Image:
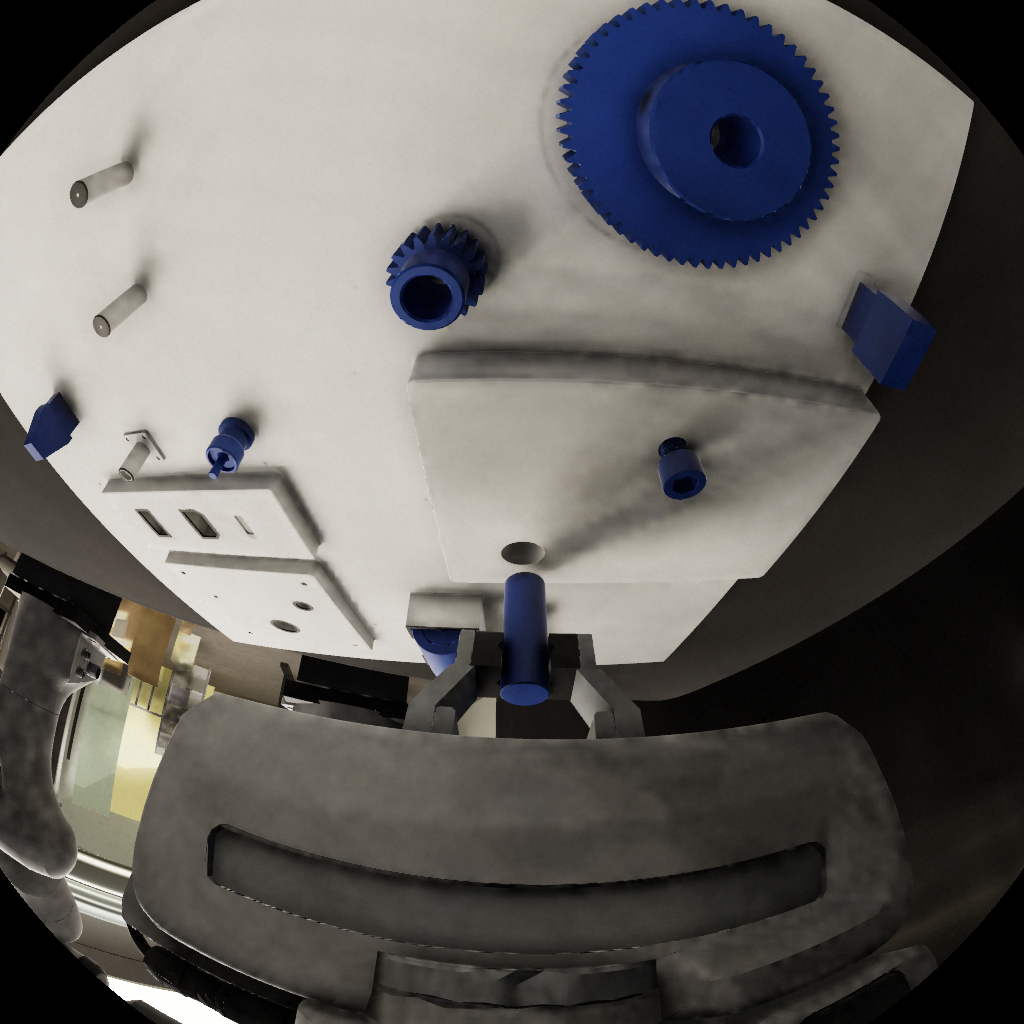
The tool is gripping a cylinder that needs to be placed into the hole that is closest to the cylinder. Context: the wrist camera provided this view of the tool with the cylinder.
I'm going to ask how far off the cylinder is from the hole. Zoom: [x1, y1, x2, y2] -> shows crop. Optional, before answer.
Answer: [400, 480, 670, 750]
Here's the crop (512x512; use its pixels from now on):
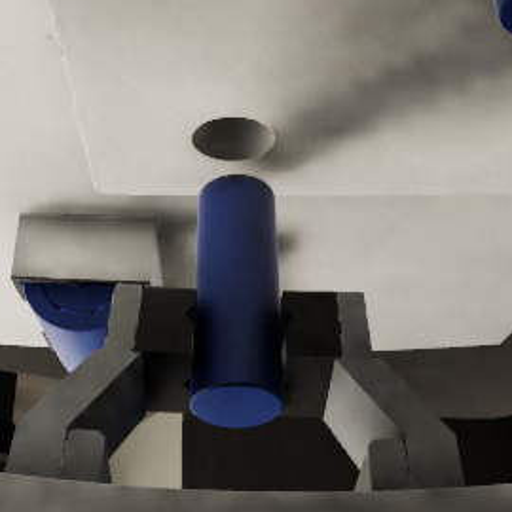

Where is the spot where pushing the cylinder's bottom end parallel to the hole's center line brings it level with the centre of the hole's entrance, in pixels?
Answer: [236, 165]

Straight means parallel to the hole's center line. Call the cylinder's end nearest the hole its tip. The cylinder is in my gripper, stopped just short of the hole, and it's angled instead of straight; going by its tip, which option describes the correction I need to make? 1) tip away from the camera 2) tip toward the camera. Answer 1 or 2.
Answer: 2

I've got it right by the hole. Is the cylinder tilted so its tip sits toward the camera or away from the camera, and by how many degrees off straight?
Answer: Tip away from the camera, 15°

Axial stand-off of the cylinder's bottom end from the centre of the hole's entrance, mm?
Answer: 8 mm

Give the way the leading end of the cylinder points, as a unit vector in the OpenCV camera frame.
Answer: [0.02, -0.60, 0.80]

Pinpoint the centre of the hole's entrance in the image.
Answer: [233, 140]

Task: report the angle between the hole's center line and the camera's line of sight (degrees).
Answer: 58°

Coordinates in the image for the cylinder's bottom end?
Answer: [236, 199]

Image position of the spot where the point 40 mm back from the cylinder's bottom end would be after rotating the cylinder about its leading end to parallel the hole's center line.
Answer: [237, 383]

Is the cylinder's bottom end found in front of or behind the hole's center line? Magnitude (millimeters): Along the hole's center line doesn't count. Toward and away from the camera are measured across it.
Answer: Behind, 10 mm
